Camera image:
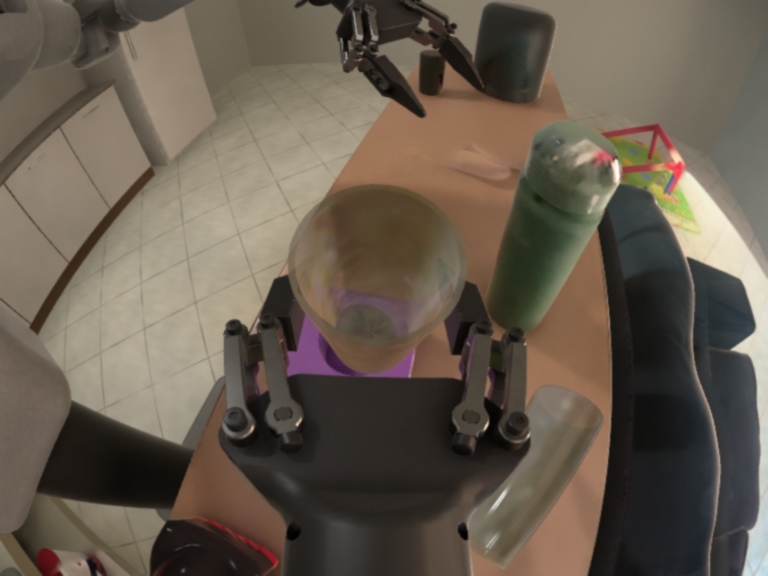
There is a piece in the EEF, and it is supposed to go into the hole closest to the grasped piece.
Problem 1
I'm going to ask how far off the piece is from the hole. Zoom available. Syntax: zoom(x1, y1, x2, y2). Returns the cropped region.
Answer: zoom(200, 100, 580, 480)
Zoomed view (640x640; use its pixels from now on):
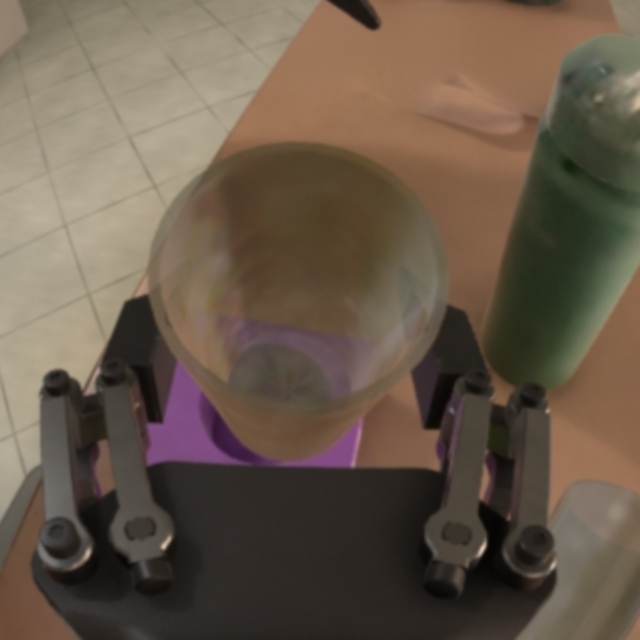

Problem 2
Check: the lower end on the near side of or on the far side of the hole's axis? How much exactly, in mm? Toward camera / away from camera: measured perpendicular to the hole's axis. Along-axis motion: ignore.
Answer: Near side, 9 mm

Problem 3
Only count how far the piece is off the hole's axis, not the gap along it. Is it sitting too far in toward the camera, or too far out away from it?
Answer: Too far in toward the camera

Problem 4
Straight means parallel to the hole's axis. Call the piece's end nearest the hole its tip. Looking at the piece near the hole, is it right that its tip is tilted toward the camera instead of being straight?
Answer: No

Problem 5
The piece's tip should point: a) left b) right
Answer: b

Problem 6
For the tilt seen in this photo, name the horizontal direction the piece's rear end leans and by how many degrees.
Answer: Right, 2°

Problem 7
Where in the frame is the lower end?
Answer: (288, 394)

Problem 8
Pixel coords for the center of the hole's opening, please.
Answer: (265, 401)

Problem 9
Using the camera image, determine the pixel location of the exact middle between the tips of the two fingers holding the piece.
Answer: (295, 266)

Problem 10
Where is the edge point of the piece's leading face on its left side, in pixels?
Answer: (221, 405)

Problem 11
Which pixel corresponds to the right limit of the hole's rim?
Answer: (331, 389)

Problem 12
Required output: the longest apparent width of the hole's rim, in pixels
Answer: 134 px

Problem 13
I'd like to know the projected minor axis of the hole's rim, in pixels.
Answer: 120 px

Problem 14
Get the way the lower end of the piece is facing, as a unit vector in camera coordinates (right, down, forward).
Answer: [-0.05, 0.36, 0.93]

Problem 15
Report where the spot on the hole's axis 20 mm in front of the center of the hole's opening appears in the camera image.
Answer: (261, 382)

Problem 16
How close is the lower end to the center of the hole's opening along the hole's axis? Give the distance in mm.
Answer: 20 mm

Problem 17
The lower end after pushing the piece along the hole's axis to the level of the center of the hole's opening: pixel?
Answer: (291, 413)
